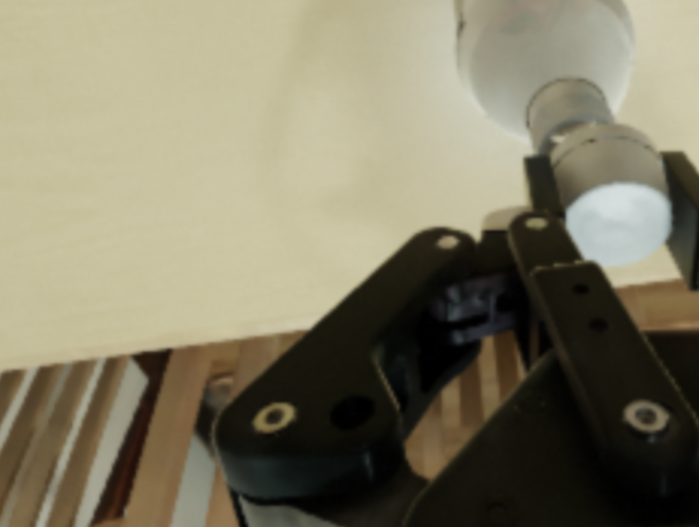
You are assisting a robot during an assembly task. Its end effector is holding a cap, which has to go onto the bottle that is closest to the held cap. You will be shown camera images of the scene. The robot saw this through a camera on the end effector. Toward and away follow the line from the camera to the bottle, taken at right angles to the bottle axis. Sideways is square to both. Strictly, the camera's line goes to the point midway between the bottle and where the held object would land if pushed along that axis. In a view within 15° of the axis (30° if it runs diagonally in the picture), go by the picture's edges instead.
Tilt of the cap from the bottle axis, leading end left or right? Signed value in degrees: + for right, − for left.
+4.1
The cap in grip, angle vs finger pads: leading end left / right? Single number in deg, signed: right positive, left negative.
+0.1
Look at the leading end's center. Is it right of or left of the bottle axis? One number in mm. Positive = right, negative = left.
+4.1
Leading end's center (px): (602, 171)
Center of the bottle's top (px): (579, 151)
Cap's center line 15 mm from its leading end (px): (611, 206)
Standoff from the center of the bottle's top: 11.8 mm
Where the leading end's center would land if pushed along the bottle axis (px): (593, 147)
